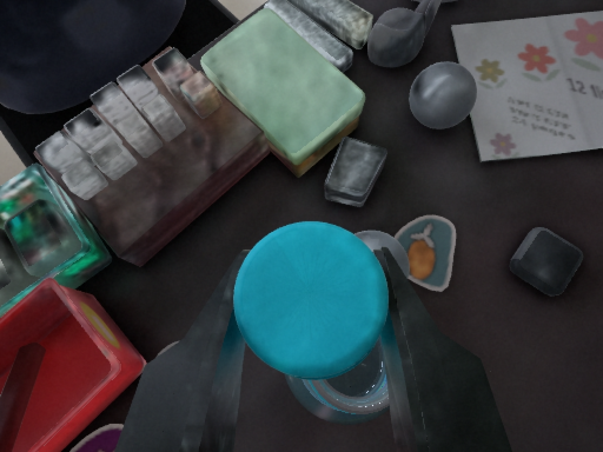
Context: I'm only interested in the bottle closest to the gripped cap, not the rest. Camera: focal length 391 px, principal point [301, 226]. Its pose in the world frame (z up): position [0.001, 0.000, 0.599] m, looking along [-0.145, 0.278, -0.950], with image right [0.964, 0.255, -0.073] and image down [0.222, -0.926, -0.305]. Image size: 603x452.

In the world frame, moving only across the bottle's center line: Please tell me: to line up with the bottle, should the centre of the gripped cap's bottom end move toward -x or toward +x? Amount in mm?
13.1 mm +x
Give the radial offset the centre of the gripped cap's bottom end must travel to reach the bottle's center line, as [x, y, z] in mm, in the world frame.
[13.1, -8.3, 0.0]
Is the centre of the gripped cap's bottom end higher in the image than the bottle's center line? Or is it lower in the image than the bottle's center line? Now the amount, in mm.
11.4 mm higher
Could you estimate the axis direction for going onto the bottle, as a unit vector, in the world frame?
[0.00, 0.00, -1.00]
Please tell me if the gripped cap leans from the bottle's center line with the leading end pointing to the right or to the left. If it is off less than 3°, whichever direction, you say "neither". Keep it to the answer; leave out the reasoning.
neither
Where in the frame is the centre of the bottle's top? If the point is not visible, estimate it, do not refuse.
[359, 356]
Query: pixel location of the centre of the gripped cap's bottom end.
[313, 304]
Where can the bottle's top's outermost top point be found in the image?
[357, 305]
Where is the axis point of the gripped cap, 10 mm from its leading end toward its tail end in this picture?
[311, 298]
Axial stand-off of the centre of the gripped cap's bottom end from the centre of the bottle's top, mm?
Hard to tell from nearly end-on: probably 4 to 15 mm. A look from the side would help.
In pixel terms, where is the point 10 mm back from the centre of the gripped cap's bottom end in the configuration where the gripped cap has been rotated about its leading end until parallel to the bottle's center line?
[311, 298]
